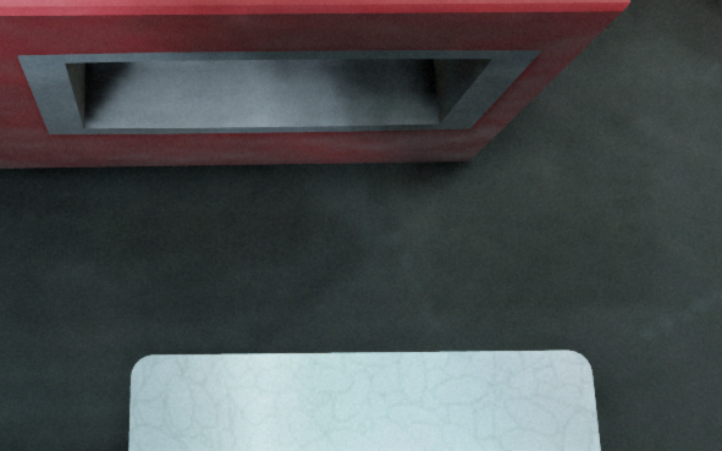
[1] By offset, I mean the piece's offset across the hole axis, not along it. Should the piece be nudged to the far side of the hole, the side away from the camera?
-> Yes
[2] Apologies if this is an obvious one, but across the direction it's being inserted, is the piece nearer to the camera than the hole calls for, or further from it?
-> nearer
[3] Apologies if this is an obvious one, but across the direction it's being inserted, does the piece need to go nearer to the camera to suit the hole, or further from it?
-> further
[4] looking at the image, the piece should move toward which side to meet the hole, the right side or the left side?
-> the left side
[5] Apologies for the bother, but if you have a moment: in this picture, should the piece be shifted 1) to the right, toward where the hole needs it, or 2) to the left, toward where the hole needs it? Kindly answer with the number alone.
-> 2
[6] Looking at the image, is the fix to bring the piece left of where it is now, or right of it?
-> The fix is to bring it left.
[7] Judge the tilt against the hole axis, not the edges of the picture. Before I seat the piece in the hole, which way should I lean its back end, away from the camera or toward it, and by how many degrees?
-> Away from the camera, by 2 degrees.
